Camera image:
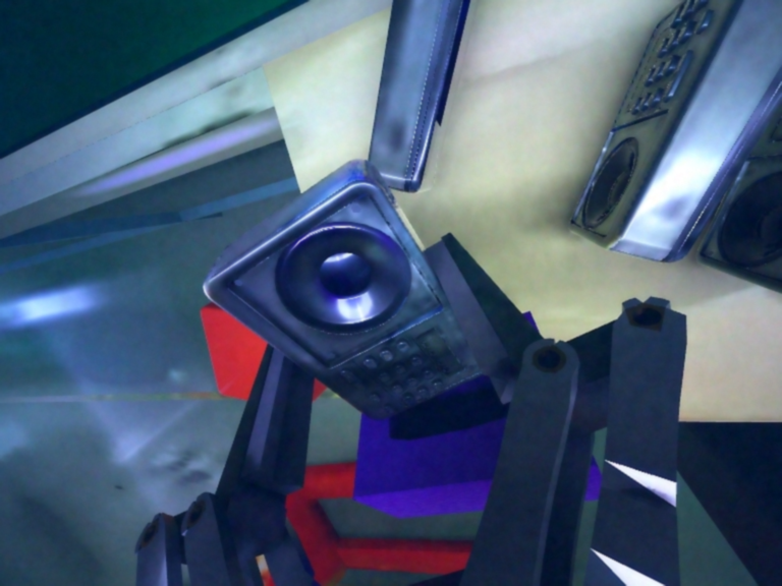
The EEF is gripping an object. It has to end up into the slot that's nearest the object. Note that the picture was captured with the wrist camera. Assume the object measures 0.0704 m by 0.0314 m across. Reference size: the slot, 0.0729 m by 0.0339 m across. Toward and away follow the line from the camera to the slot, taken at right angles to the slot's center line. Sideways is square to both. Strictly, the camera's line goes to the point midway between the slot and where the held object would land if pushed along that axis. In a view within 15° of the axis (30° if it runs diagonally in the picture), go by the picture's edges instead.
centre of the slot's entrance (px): (445, 400)
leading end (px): (426, 378)
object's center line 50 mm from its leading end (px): (376, 323)
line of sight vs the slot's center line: 33.7°
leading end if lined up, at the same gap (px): (433, 388)
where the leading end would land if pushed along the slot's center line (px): (437, 390)

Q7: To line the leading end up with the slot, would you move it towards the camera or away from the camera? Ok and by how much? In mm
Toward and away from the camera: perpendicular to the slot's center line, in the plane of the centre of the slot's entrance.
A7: towards, 8 mm

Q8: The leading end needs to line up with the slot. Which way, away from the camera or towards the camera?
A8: towards

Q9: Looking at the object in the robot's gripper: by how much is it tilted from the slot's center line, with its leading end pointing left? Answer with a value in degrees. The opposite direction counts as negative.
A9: 1.0

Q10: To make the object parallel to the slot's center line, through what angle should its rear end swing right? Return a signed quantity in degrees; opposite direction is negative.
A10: -1.0

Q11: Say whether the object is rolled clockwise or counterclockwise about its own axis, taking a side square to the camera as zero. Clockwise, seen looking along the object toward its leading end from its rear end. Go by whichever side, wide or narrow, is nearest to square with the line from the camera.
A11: clockwise

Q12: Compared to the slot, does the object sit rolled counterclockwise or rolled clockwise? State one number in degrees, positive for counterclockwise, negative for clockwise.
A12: 11.1

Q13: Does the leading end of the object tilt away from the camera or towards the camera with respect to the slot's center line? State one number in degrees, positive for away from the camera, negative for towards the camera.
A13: -0.2
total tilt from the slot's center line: 1.0°
